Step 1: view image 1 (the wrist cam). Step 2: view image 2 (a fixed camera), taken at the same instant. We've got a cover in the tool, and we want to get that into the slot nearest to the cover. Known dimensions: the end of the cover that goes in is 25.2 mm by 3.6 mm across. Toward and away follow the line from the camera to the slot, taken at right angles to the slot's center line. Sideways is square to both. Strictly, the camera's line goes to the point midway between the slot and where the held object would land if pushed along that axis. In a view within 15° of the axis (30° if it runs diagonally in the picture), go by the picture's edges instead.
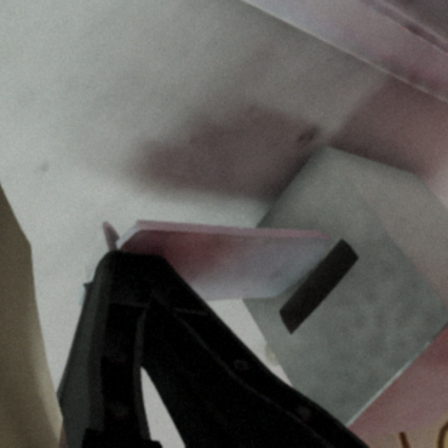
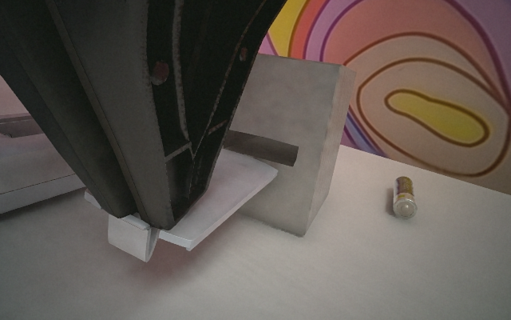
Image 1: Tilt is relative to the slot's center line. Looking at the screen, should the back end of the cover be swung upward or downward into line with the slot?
upward

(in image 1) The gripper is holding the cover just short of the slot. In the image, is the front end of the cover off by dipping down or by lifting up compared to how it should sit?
up

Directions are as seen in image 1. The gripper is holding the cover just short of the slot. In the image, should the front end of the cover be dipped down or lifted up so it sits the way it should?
down

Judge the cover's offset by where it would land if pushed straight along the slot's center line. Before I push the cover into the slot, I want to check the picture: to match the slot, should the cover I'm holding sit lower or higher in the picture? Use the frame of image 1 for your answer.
lower

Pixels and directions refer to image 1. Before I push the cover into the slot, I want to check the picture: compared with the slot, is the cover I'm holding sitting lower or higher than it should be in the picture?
higher

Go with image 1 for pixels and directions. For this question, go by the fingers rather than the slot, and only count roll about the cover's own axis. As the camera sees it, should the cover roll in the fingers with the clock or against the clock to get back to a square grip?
against the clock

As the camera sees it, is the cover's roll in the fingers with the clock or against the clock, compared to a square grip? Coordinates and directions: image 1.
with the clock

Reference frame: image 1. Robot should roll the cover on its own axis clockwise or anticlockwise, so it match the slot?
anticlockwise

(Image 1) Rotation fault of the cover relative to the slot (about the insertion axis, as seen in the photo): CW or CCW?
CW

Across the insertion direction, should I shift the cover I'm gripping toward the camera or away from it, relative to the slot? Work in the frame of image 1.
I should shift it toward the camera.
